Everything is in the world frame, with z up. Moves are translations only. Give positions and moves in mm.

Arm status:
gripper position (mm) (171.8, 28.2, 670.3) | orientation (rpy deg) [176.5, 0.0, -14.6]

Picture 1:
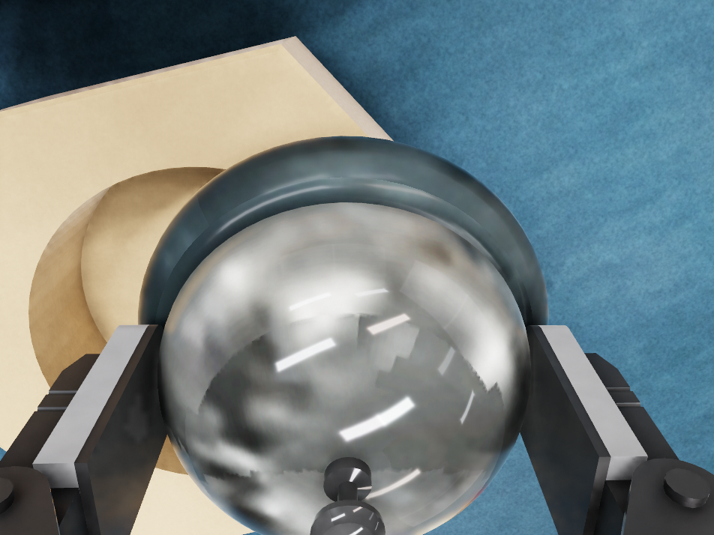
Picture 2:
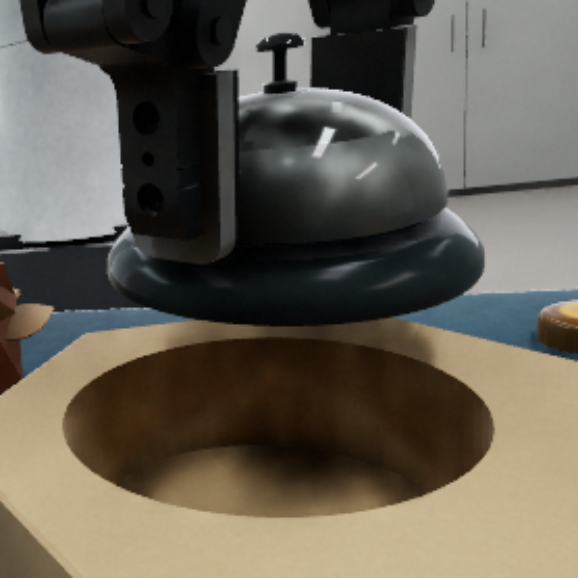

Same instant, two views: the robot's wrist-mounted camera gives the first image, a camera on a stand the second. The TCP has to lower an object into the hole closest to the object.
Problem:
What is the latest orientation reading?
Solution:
[176.5, 0.0, -14.6]

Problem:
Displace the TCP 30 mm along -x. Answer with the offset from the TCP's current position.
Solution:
(-30.0, 0.0, 0.0)
